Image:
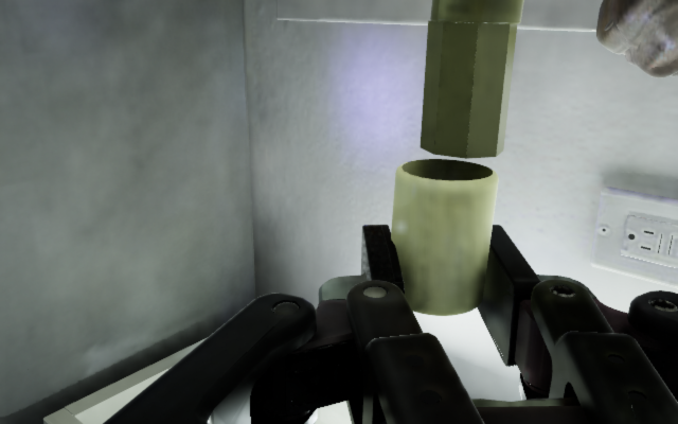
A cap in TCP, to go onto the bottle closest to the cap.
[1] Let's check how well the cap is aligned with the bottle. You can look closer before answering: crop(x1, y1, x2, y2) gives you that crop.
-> crop(330, 90, 540, 300)
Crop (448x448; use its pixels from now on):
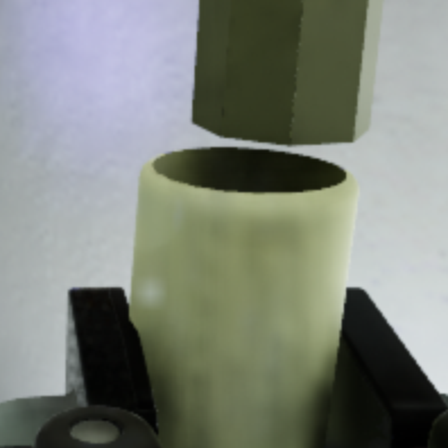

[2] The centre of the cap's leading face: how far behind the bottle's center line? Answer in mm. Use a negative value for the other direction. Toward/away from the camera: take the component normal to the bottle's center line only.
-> -7.2

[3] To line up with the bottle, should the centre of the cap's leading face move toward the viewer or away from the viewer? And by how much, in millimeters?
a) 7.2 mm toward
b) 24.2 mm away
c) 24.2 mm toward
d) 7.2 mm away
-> d
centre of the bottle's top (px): (279, 126)
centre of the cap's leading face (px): (248, 168)
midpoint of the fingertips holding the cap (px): (208, 355)
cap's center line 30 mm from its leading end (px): (230, 407)
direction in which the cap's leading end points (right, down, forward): [0.02, -0.95, -0.31]
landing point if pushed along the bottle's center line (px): (250, 137)
